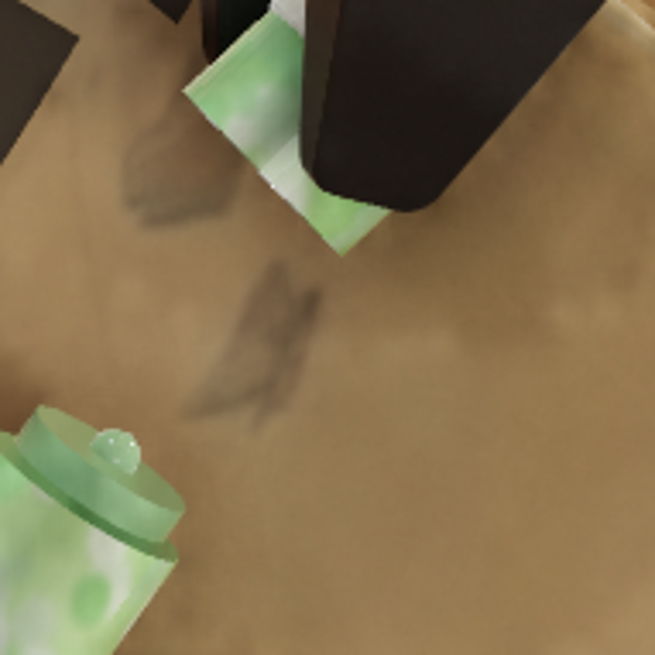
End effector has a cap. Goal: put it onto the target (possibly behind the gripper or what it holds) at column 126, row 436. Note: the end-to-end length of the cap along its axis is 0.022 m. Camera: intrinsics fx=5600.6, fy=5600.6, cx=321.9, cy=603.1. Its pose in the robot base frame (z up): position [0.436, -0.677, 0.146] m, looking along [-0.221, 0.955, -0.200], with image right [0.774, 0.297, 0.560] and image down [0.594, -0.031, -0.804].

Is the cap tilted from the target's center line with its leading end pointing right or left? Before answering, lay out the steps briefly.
Leading end at (261,175)
10 mm back along its center line: (350,90)
If it were straight, that would be at (329,74)
The difference has a component of 25.8 px right
At about 12.3 px/mm, that's 25.8 / 12.3 = 2.1 mm
Its rear end leans asin(2.1 / 10) = 12° that way, so its leading end points left
Answer: Left
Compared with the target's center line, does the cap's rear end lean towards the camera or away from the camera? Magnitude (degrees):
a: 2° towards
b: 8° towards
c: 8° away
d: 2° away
c
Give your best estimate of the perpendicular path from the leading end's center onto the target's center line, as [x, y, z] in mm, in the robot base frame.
[3.5, -1.6, 0.0]
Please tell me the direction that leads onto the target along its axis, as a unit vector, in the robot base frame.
[0.00, 0.00, -1.00]
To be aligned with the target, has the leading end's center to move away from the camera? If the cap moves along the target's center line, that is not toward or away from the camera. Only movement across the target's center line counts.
No
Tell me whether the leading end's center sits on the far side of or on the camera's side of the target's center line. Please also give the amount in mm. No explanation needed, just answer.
Far side, 2.5 mm
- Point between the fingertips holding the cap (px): (292,131)
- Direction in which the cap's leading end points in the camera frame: [-0.73, 0.69, 0.05]
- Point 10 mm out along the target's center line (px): (194,337)
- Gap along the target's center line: 23.8 mm
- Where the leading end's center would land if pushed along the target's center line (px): (100,411)
